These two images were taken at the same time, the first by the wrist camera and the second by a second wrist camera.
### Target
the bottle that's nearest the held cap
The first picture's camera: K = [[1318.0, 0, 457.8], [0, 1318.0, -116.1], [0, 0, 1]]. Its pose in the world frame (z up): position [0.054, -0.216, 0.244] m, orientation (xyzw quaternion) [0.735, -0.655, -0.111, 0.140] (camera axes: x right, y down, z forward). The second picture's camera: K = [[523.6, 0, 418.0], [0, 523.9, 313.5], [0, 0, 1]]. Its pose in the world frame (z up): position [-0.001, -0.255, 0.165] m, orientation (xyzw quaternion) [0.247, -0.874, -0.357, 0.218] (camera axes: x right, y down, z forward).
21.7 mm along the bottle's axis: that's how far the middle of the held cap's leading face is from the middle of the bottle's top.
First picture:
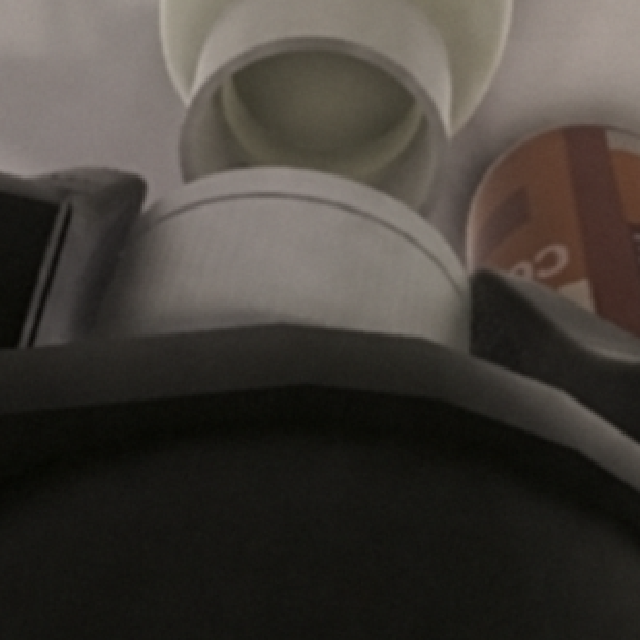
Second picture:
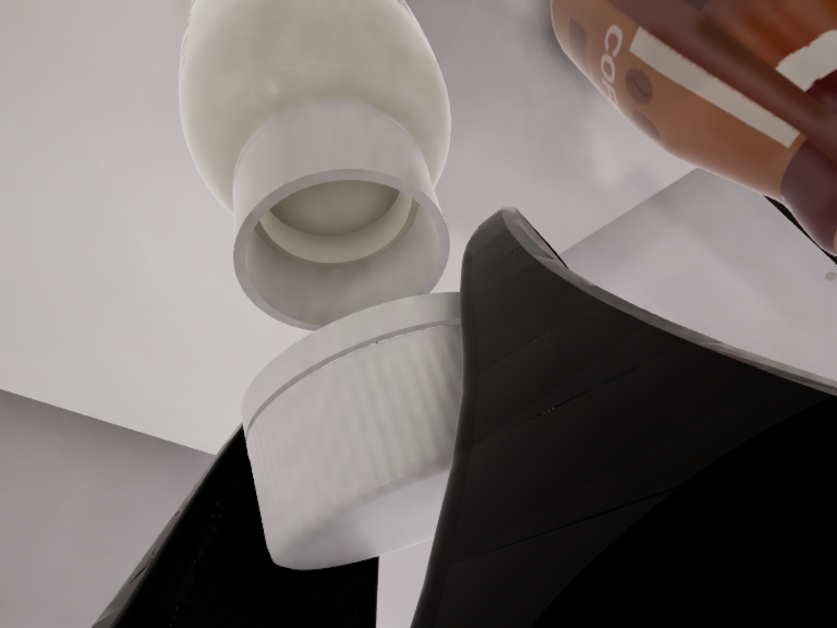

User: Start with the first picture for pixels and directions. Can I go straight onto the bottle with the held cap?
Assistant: Not yet. Swing the held cap's tail end 2° right and 11° toward the camera, pivoting on its leading end. Move the held cap 4.4 mm toward the camera. Then slide it straight on.
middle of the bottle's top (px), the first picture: (314, 157)
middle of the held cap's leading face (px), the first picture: (293, 300)
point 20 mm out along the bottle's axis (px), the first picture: (299, 257)
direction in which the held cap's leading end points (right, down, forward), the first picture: [0.05, -0.52, 0.85]
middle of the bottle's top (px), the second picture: (346, 262)
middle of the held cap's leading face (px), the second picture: (392, 382)
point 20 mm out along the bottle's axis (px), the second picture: (363, 364)
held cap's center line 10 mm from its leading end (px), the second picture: (416, 452)
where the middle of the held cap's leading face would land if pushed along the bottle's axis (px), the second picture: (369, 272)
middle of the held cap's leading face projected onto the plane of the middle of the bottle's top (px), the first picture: (309, 187)
